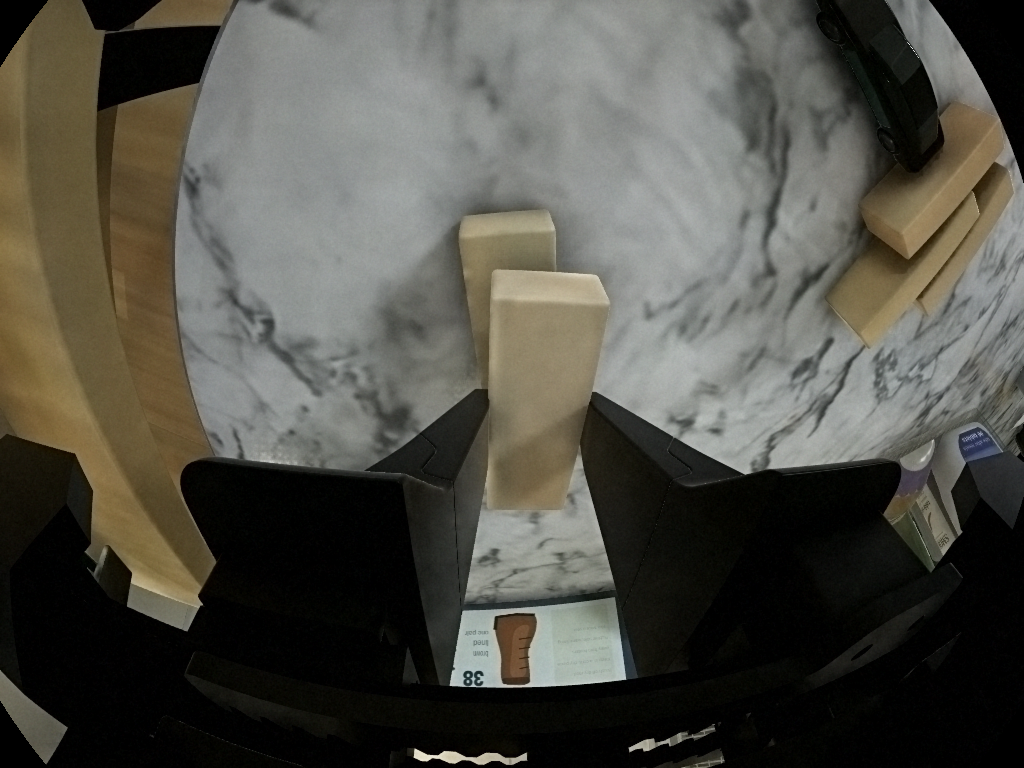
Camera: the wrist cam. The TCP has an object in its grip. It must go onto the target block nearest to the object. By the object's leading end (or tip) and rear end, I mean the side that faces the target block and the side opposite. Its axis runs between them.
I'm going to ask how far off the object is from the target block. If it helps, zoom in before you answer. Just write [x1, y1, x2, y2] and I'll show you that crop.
[290, 160, 740, 610]
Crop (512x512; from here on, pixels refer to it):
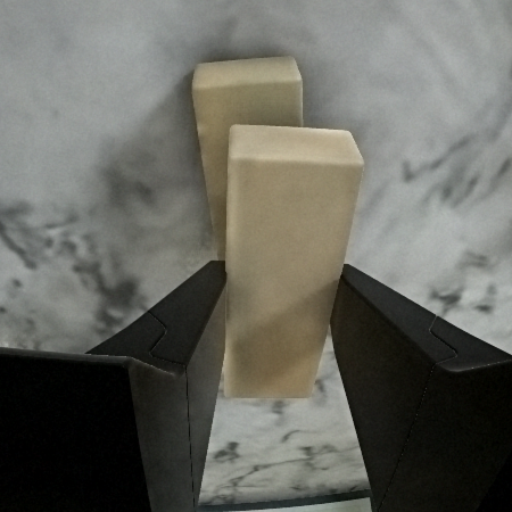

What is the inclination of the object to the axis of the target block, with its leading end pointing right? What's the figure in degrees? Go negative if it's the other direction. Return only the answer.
1

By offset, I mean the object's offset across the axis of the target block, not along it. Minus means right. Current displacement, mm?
-3.6 mm

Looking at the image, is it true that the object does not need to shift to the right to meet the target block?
Yes

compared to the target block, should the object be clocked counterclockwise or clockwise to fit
counterclockwise

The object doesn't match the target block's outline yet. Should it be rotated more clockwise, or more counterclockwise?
It should be rotated more counterclockwise.

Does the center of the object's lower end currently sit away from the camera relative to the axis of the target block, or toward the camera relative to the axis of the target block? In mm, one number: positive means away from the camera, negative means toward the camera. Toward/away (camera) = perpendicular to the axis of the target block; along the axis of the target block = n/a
6.6

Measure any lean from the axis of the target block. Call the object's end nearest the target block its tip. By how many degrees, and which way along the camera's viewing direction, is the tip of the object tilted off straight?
4° away from the camera

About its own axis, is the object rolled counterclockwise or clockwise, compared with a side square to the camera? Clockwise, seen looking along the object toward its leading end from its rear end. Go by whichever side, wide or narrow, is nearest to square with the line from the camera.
clockwise
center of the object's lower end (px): x=276, y=265
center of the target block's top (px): x=258, y=215
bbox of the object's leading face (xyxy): [224, 122, 351, 360]
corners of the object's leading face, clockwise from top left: x=229, y=122, x=351, y=129, x=306, y=360, x=224, y=358
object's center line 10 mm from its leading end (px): x=279, y=293
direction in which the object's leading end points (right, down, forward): [-0.02, -0.63, 0.77]
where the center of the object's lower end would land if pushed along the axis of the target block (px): x=273, y=233
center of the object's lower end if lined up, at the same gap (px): x=260, y=247
